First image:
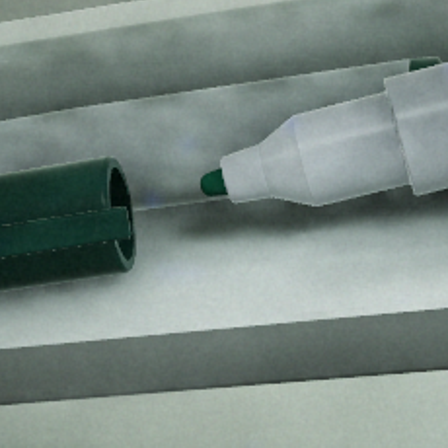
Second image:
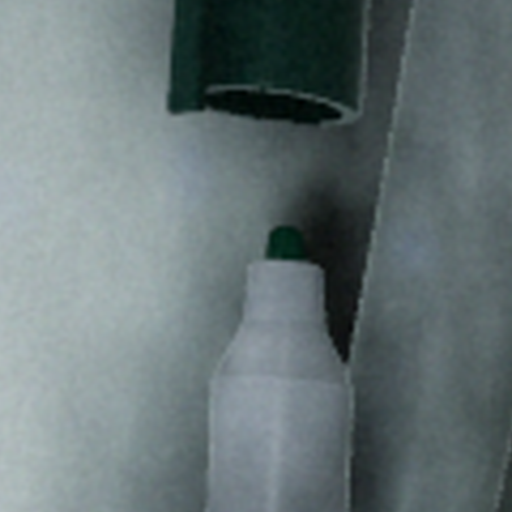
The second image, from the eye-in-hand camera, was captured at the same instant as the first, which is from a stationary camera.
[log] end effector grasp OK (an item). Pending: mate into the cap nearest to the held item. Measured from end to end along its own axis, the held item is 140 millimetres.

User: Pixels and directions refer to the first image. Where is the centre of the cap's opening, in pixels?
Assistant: [121, 213]
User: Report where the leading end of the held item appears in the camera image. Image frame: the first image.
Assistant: [201, 187]
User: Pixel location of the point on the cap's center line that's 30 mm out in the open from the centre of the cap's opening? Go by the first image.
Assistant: [321, 182]
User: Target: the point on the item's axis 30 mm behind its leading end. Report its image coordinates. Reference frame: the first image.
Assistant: [398, 137]
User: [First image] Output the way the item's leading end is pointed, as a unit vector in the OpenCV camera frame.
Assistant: [-0.95, 0.26, 0.15]
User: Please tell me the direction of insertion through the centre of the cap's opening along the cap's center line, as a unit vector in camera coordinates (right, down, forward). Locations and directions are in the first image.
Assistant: [-0.97, 0.18, 0.16]
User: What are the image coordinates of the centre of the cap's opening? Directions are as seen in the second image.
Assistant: [270, 106]
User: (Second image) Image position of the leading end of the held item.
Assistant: [286, 226]
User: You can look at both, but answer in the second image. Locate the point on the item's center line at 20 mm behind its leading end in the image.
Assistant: [280, 423]
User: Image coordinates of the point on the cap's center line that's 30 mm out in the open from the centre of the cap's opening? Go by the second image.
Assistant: [246, 397]
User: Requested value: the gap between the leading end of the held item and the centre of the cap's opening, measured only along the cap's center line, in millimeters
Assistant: 12.2 mm
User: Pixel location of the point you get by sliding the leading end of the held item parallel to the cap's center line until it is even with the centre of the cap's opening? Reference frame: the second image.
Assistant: [295, 108]
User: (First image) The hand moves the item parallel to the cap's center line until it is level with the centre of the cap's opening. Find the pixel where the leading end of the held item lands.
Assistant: [121, 199]
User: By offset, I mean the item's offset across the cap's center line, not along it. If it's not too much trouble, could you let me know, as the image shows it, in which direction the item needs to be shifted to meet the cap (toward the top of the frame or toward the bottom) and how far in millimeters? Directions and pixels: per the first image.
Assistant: Toward the bottom of the frame, 2.0 mm
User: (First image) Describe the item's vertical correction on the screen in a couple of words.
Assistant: Move it down
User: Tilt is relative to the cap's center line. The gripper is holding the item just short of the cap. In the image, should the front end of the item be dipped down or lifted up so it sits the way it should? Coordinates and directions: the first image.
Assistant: up
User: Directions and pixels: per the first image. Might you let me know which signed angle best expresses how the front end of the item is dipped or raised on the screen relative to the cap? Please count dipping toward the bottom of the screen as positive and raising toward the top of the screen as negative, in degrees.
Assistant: +5°
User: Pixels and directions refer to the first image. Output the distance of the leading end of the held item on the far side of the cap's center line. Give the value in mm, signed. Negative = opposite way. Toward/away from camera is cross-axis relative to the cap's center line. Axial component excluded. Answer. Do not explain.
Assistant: 1.3
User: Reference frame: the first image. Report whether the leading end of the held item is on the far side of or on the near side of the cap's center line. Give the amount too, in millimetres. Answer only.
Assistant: Far side, 1.3 mm
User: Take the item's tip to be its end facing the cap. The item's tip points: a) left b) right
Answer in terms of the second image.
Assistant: a
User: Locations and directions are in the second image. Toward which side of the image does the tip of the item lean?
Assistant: Left
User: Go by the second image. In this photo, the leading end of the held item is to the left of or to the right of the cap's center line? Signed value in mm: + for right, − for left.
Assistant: 2.4
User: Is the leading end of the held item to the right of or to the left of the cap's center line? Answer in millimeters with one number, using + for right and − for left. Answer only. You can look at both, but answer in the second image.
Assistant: 2.4
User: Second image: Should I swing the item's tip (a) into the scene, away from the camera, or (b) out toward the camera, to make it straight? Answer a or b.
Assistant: b
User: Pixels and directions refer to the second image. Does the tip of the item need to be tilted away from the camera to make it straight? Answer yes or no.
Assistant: no
